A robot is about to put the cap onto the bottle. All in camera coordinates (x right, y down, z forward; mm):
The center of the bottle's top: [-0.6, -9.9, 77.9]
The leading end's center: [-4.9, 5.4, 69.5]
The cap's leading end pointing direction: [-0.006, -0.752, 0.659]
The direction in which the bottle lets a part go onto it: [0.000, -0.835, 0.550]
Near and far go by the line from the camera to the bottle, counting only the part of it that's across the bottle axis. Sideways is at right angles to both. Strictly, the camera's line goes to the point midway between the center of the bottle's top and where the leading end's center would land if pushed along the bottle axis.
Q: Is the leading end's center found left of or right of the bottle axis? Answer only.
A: Left

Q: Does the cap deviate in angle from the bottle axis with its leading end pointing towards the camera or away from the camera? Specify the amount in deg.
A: Away, 7.9 deg

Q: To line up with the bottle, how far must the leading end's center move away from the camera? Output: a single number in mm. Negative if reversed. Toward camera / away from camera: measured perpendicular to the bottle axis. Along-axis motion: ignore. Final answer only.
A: -1.5
